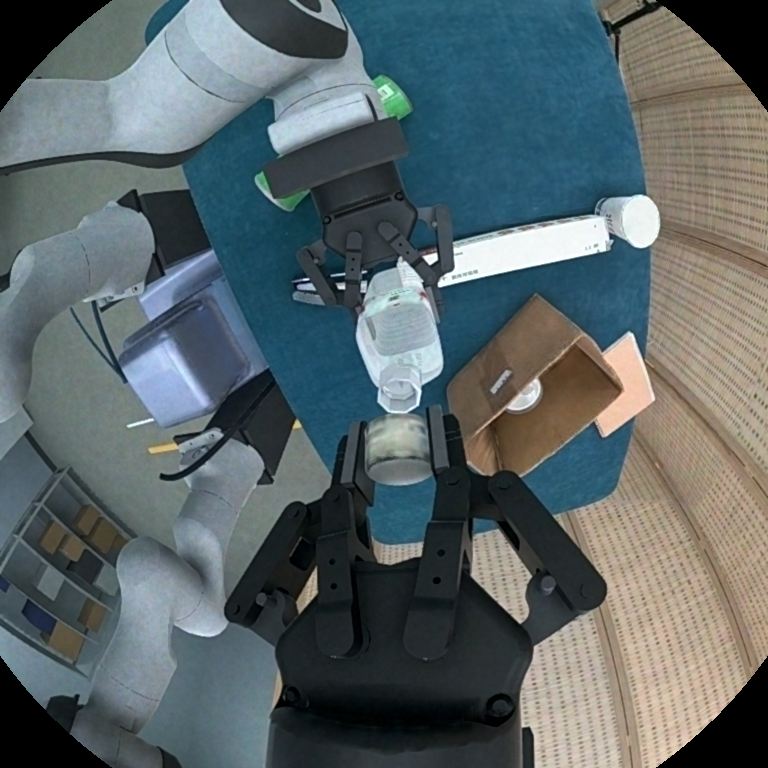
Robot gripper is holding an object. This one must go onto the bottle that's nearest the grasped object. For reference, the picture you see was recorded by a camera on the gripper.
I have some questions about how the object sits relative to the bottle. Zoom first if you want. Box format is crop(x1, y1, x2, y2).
crop(260, 330, 450, 520)
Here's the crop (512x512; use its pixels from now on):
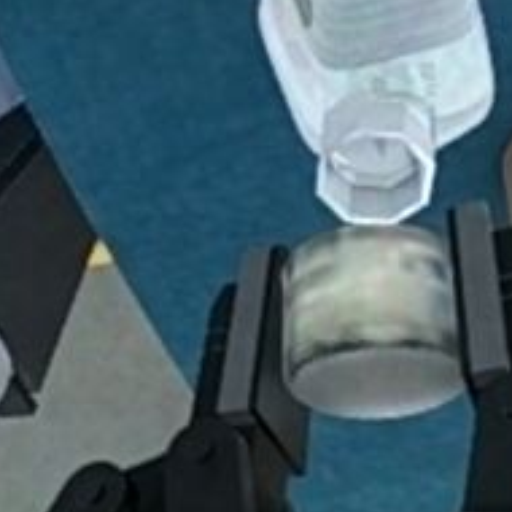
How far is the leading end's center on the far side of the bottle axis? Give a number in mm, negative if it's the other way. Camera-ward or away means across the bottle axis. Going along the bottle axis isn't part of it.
-6.3
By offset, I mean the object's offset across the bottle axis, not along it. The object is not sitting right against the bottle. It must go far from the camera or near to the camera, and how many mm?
Far from the camera, by 6.3 mm.
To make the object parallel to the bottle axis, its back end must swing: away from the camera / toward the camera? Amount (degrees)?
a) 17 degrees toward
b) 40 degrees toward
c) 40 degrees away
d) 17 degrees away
a
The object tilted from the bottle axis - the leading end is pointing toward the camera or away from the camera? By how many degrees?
17 degrees toward
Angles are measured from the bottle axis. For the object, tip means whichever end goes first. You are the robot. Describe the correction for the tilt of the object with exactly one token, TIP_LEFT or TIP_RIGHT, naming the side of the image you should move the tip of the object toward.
TIP_RIGHT
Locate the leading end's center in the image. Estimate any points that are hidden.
(373, 275)
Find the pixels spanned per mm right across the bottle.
4.6
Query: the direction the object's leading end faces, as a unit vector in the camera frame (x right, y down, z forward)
[-0.02, -0.76, 0.65]
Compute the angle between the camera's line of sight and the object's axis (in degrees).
58
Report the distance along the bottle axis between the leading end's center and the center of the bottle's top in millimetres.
38.9 mm
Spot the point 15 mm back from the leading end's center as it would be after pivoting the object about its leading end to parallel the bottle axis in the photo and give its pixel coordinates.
(373, 335)
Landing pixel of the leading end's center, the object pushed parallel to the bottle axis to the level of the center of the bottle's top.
(373, 154)
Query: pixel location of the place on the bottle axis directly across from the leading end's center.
(375, 301)
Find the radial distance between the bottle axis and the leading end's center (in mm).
6.3
